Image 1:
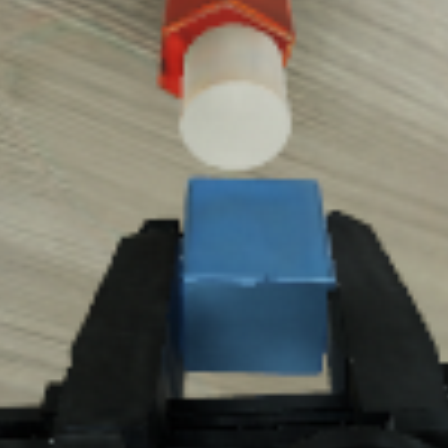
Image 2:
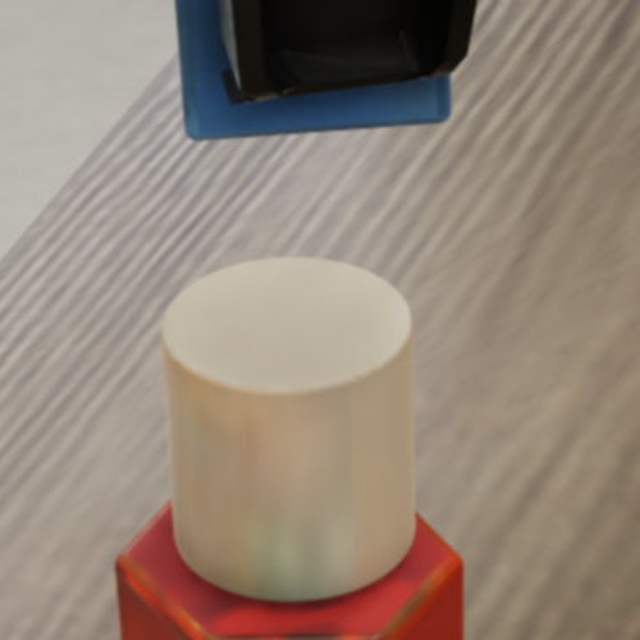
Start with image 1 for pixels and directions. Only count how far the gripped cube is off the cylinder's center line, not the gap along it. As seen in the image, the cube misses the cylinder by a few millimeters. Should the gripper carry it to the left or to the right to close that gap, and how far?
To the left, 2.4 mm

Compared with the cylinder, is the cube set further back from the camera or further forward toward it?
Further back

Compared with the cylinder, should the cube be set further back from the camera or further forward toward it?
Further forward

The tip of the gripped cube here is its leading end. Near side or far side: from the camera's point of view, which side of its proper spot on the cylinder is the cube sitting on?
Far side
